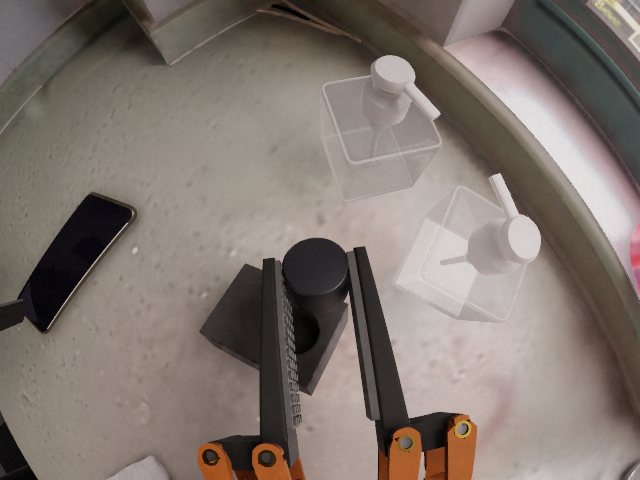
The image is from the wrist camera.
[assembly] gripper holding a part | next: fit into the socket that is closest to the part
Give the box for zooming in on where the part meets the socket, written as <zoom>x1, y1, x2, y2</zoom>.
<zoom>210, 220, 390, 400</zoom>
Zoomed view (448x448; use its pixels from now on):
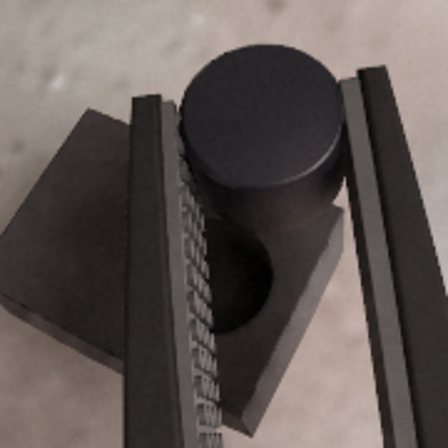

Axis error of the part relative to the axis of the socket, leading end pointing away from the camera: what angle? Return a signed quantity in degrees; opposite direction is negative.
4

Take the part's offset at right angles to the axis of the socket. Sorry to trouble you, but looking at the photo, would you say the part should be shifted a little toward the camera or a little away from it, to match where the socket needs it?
toward

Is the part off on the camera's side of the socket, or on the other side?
the other side

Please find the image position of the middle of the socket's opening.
x=209, y=275

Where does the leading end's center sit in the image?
x=270, y=163

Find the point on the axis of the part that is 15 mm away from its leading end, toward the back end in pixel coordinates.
x=264, y=122

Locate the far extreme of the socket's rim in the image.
x=196, y=220

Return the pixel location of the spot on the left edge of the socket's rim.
x=147, y=290

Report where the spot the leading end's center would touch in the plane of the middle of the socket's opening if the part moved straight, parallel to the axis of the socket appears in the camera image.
x=282, y=246

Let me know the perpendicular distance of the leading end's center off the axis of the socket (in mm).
17 mm

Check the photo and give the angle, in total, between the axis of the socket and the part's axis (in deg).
4°
